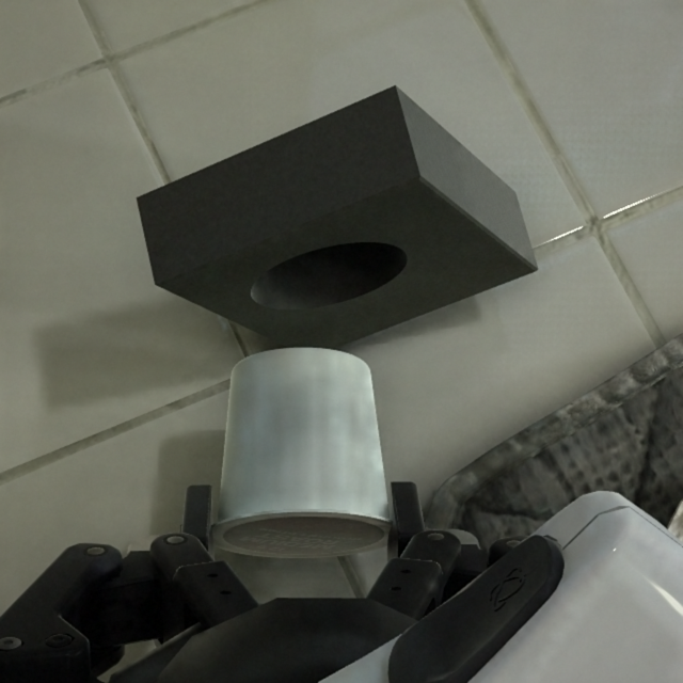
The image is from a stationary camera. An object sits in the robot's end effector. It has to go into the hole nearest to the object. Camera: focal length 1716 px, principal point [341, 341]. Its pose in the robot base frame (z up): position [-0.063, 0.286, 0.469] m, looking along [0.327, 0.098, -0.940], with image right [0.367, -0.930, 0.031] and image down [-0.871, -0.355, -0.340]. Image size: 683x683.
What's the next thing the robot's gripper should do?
Swing the object's rear end 12° to the right, pivoting on its leading end. Move the object 13 mm to the right and 15 mm toward the viewer. Then push it straight in.
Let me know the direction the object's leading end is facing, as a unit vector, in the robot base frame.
[0.92, 0.39, 0.00]
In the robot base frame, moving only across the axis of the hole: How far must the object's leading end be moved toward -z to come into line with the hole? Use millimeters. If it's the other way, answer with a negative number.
-16
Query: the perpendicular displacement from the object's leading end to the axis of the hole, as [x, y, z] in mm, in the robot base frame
[6.5, -9.3, 15.7]
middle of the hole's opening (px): [329, 277]
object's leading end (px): [300, 368]
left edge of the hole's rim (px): [251, 296]
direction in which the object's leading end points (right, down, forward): [-0.02, -0.94, 0.34]
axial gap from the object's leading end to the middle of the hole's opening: 17 mm
